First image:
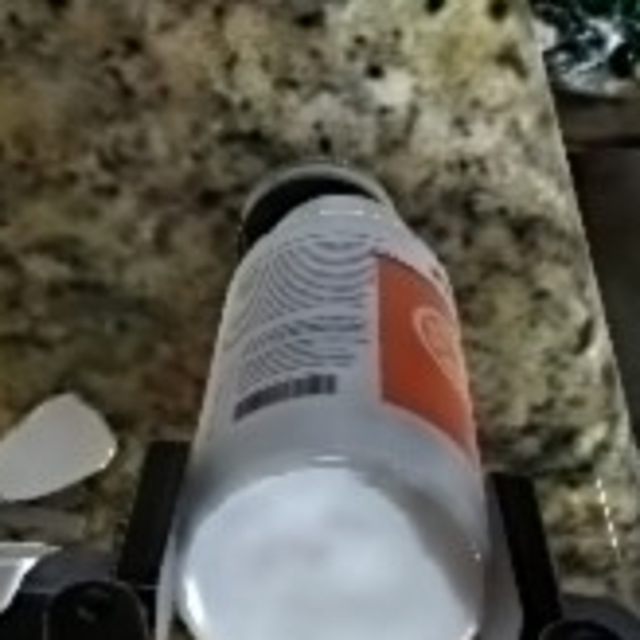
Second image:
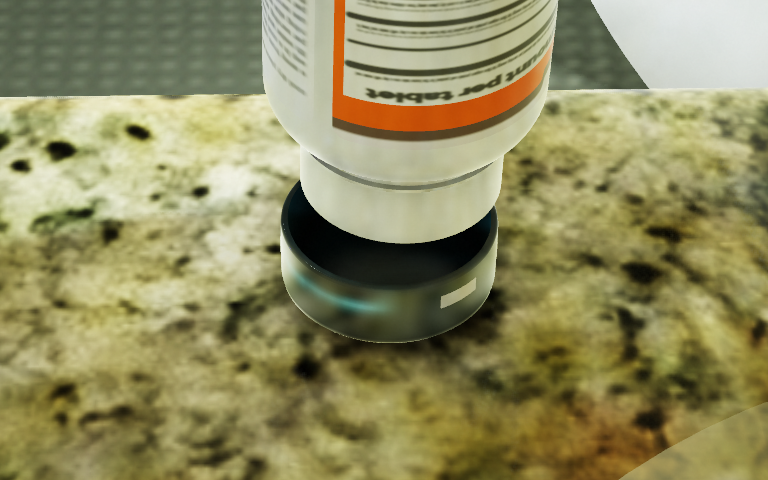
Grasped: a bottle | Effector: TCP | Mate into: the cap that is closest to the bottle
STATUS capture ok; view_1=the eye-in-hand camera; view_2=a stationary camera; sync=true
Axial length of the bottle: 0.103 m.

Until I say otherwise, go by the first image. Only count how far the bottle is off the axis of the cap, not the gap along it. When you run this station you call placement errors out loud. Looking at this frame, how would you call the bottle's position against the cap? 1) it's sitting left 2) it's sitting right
2
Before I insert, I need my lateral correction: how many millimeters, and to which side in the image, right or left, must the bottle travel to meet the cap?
6 mm, left
